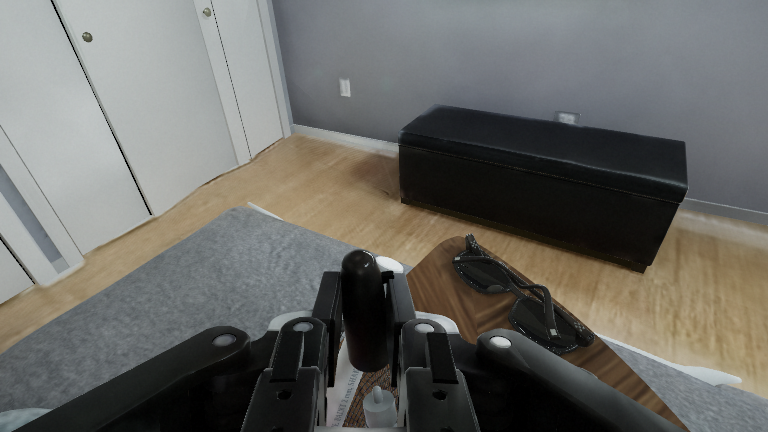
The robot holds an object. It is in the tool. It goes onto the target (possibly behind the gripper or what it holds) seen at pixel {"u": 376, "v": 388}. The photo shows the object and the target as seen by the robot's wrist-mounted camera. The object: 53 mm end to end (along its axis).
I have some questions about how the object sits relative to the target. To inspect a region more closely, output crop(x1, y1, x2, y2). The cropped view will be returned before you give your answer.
crop(290, 292, 430, 432)
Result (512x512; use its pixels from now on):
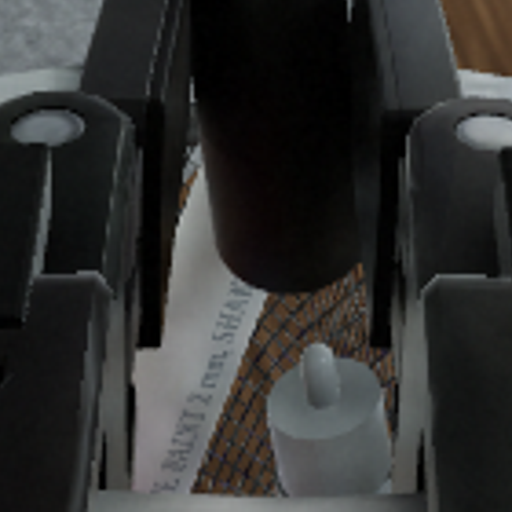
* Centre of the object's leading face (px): (295, 224)
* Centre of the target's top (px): (315, 353)
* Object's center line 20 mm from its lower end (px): (279, 104)
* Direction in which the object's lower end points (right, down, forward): [0.06, 0.83, 0.55]
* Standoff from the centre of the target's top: 22.2 mm
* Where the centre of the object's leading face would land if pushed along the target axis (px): (314, 337)
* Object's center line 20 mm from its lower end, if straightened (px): (275, 105)
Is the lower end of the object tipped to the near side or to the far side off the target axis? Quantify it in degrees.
0°
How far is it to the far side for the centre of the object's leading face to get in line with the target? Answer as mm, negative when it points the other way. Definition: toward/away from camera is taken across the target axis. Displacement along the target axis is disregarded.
-2.1
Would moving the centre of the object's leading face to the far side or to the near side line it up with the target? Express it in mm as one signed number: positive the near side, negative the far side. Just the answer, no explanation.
2.1
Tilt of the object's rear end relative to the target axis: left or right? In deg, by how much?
Right, 1°
